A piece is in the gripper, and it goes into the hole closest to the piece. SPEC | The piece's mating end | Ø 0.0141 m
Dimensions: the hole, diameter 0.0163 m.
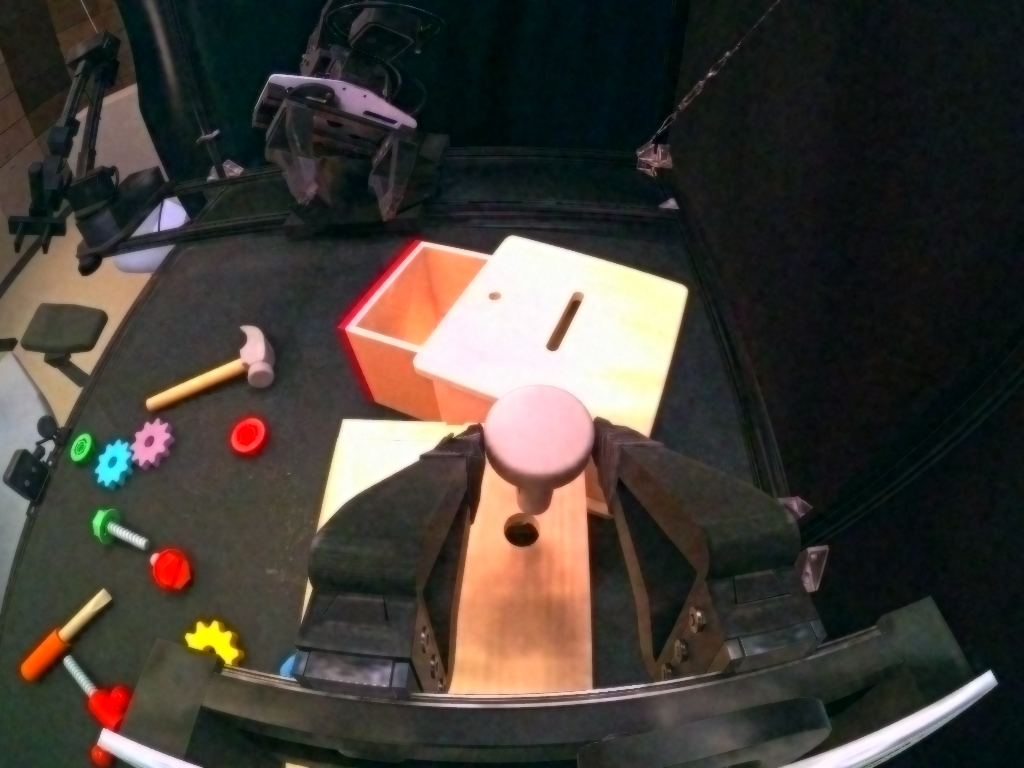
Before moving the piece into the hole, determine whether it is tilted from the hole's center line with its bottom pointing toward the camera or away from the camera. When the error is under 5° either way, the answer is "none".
none

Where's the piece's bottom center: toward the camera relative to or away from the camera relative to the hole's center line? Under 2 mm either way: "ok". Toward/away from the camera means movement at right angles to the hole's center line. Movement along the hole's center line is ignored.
Away

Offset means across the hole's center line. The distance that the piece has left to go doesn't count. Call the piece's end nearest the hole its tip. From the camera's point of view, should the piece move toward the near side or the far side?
Toward the near side.

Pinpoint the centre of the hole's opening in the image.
(522, 529)

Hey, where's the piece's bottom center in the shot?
(533, 500)

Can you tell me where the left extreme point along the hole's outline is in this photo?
(503, 528)

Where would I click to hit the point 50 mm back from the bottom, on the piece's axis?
(539, 435)

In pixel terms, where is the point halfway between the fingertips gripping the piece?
(537, 429)

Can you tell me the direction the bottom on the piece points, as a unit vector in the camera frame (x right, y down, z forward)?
[0.01, 0.61, 0.79]

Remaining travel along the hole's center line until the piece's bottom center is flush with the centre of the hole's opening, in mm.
26 mm

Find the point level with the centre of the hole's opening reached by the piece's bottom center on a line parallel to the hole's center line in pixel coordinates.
(531, 522)

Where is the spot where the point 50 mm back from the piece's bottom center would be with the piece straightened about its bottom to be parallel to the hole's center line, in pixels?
(539, 437)

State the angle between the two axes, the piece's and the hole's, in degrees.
1°
